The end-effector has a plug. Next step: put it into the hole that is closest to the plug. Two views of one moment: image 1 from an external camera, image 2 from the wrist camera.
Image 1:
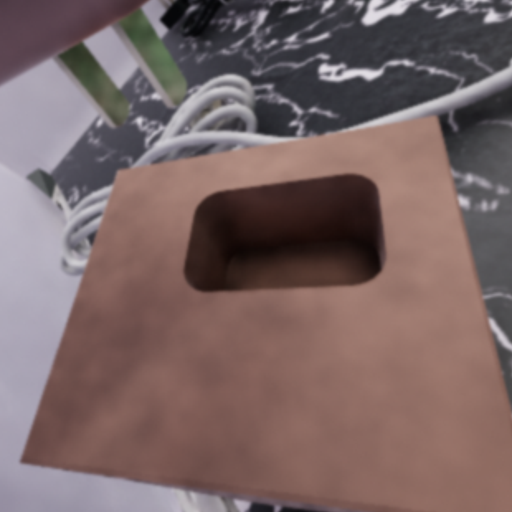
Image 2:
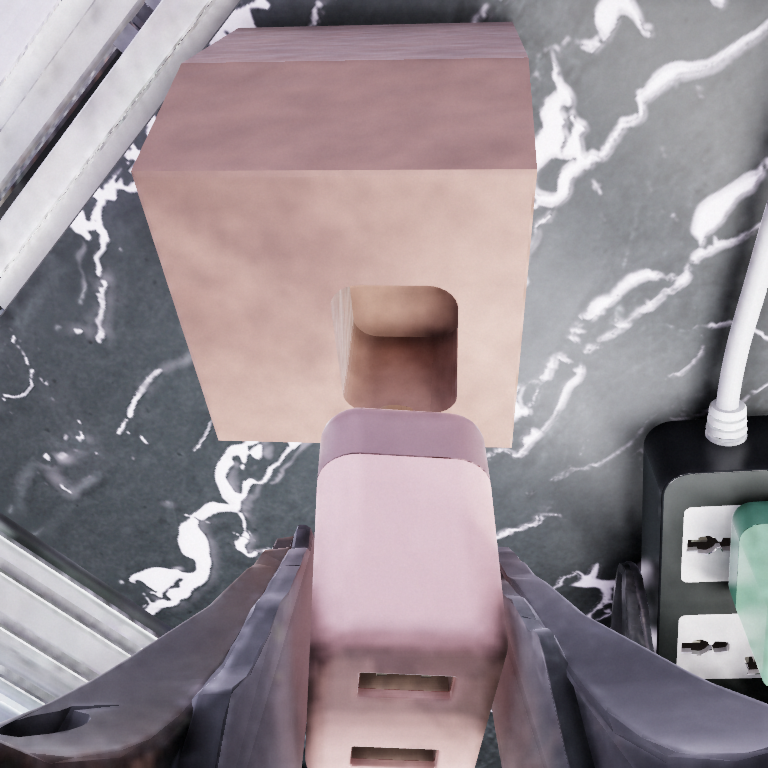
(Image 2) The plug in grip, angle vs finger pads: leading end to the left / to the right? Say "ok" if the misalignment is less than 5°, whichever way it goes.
ok
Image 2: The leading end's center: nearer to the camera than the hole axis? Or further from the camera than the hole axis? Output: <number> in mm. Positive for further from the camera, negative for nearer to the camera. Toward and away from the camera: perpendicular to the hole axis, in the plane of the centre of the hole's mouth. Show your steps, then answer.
Image 2: leading end at (393, 432), hole at (396, 354)
Image 1: leading end at (151, 110), hole at (277, 231)
Let g be the gap along the axis, d the offset away from image 2's camera, and s the offset to the right in image 2
s ≈ 0.8 mm
In image 2 it looks 15.3 mm out along the axis: 0.72 g + 0.69 d = 15.3
In image 1 it looks -12.7 mm across the axis (right is positive): 0.91 d + 0.41 s = -12.7
Solving: g = 35.0 mm, d = -14.3 mm
Final answer: -14.3
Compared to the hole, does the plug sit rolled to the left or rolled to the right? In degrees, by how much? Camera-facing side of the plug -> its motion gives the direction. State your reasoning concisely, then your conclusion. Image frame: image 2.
Across its leading end, its midline runs from (377, 431) to (409, 433)
Matched to the hole, that would run from (377, 433) to (409, 432)
So it's rolled about 7° to the right
Final answer: right, 7°
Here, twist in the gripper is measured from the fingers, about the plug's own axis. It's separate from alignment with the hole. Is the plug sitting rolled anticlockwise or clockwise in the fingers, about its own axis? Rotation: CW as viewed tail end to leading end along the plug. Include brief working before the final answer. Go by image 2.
Across its leading end, its midline runs from (377, 431) to (409, 433)
Square in the fingers, that would run from (377, 433) to (409, 432)
So it's rolled about 8° clockwise
Final answer: clockwise
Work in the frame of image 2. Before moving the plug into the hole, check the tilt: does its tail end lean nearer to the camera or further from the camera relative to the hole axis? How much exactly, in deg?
nearer, 11°
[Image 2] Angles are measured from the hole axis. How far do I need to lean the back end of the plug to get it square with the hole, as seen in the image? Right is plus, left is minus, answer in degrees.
-4°
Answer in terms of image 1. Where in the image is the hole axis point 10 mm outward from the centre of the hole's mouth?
(267, 203)
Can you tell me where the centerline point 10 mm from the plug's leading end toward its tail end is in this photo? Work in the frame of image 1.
(111, 56)
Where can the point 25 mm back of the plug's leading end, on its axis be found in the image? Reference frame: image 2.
(395, 528)
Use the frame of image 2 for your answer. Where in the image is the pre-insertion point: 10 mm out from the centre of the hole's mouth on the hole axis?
(394, 386)
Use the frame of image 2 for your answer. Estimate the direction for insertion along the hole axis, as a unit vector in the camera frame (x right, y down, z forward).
[0.07, -0.75, 0.66]
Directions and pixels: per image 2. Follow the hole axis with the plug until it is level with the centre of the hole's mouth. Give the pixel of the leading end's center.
(404, 309)
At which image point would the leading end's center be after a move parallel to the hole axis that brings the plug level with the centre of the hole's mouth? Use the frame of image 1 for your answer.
(218, 229)
